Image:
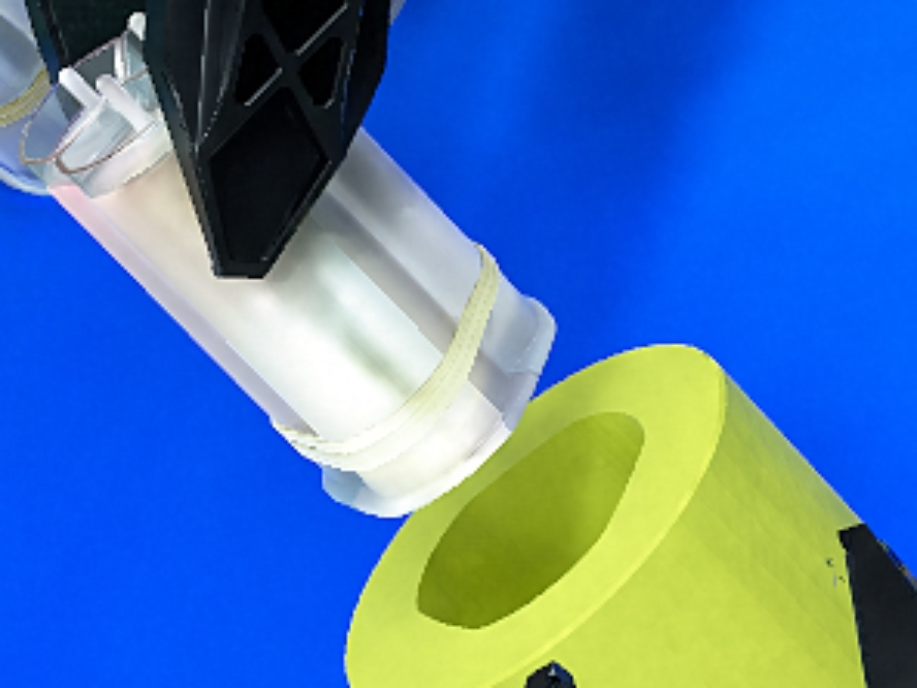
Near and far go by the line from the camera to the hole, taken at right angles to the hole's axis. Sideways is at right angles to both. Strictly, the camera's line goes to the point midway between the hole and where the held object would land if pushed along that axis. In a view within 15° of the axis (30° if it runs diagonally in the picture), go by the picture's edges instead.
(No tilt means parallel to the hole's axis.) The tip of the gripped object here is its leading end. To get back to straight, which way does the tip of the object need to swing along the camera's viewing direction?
Toward the camera
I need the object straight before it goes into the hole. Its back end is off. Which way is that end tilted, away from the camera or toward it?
Toward the camera.
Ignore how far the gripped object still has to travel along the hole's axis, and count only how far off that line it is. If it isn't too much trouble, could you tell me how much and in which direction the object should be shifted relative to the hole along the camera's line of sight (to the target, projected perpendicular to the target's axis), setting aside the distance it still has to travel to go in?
5.9 mm toward the camera
